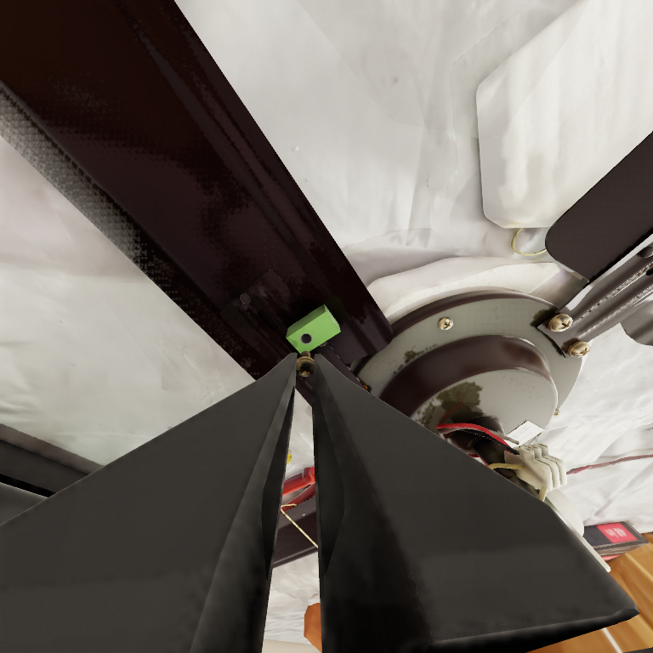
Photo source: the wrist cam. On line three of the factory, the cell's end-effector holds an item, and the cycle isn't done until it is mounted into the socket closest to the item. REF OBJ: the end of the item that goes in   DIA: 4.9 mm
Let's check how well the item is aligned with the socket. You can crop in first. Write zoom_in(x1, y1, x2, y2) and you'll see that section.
zoom_in(260, 310, 360, 410)
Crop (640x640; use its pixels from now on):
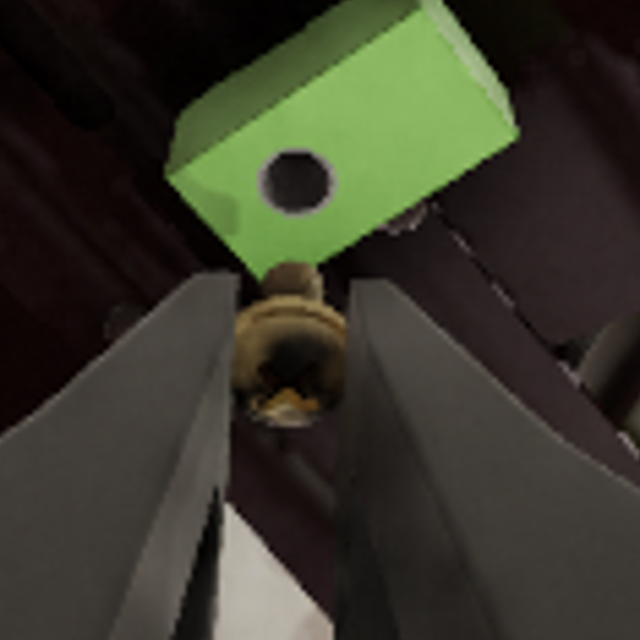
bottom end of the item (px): (292, 282)
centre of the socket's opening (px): (296, 182)
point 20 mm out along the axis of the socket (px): (289, 325)
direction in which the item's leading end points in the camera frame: [-0.07, -0.45, 0.89]
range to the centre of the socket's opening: 10.4 cm
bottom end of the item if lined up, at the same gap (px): (294, 225)
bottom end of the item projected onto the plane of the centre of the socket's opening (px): (294, 237)

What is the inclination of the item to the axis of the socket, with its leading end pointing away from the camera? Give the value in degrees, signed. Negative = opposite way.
-1

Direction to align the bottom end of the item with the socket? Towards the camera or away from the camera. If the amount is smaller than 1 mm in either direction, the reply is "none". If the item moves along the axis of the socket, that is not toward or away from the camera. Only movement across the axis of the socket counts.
towards

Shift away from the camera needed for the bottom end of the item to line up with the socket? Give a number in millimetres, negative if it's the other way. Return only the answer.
-5.3
